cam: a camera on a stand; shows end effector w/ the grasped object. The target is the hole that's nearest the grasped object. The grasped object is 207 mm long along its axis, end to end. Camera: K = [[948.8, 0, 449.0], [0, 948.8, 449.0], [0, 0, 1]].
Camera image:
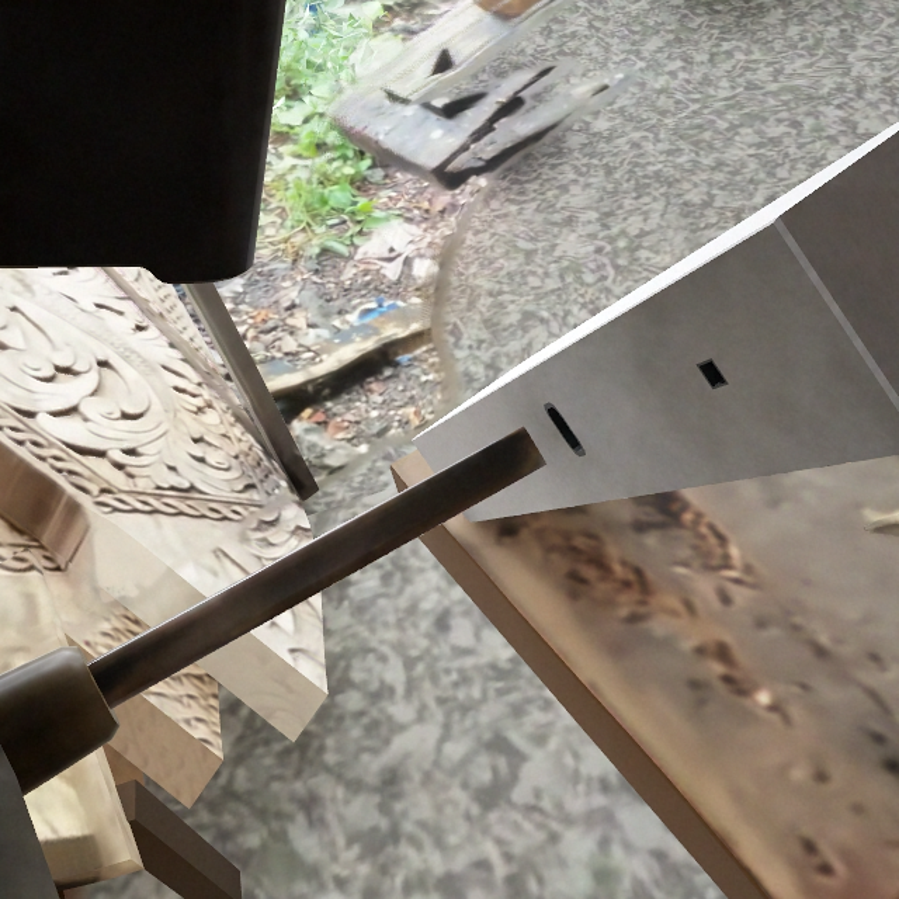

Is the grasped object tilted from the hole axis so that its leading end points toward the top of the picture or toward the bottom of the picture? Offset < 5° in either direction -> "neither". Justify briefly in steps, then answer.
Leading end at [535, 445]
50 mm back along its center line: [312, 568]
If it were straight, that would be at [327, 597]
The difference has a component of 31.9 px toward the top of the picture
At about 5.53 px/mm, that's 31.9 / 5.53 = 5.8 mm
Its rear end leans asin(5.8 / 50) = 7° that way, so its leading end points toward the bottom of the picture
So: down
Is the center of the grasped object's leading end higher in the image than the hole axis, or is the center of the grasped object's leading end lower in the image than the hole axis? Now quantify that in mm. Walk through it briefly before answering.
Leading end at [535, 445], hole at [564, 429]
Gap along the axis ≈ 7.5 mm
Pushed straight in, it lands at [563, 424]
Its miss has a component of 4.8 px toward the top of the picture
Scale that way ≈ 5.01 px/mm
Offset = 4.8 / 5.01 = 1.0 mm
So: higher, 1.0 mm
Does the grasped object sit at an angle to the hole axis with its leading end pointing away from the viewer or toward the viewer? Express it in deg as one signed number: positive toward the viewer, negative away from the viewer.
-6
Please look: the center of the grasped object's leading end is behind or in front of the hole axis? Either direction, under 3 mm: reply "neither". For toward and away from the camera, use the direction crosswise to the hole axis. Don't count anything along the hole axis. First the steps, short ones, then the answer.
Leading end at [535, 445], hole at [564, 429]
Gap along the axis ≈ 7.5 mm
Pushed straight in, it lands at [563, 424]
Its miss has a component of 2.3 px toward the viewer
Scale that way ≈ 1.87 px/mm
Offset = 2.3 / 1.87 = 1.2 mm
So: neither
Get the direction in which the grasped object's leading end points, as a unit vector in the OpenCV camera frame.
[0.83, -0.44, 0.35]
